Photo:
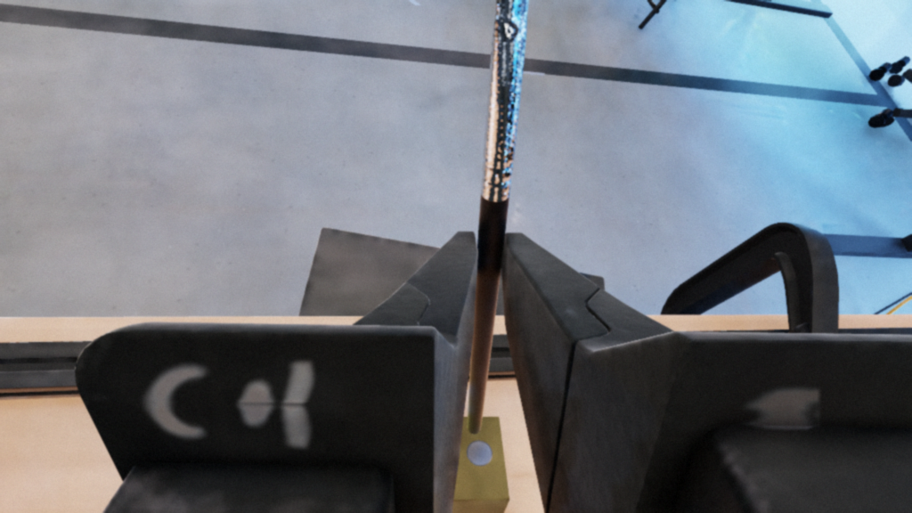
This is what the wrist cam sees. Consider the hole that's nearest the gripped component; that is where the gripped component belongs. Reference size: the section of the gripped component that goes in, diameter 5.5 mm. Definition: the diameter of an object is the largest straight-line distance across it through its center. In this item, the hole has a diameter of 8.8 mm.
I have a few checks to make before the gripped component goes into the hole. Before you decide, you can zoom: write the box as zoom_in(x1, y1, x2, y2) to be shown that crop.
zoom_in(430, 390, 530, 490)
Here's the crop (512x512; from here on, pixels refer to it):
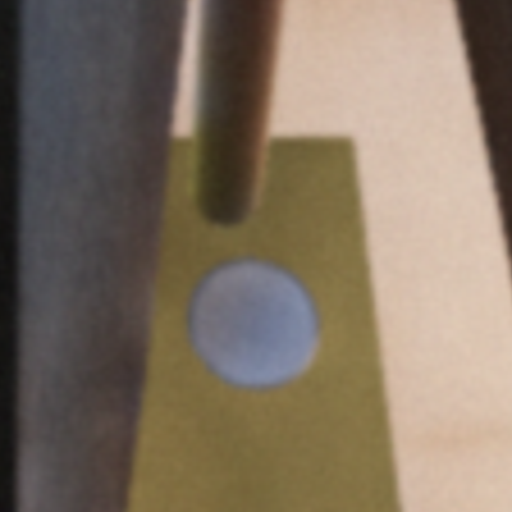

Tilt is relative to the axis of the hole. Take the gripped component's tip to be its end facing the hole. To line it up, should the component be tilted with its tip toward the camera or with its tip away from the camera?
Tilt it 2° with its tip toward the camera.

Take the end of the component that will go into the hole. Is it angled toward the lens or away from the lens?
Away from the lens

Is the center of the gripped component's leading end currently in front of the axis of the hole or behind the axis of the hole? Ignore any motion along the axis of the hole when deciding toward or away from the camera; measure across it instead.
behind

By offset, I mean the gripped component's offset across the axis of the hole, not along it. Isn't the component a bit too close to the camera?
No
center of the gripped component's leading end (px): (224, 200)
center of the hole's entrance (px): (253, 322)
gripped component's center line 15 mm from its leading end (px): (233, 94)
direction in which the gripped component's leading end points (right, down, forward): [-0.02, 0.72, 0.70]
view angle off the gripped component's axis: 26°
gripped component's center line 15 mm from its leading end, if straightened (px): (251, 92)
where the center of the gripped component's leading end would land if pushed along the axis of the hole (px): (203, 282)
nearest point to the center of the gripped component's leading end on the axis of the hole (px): (277, 242)
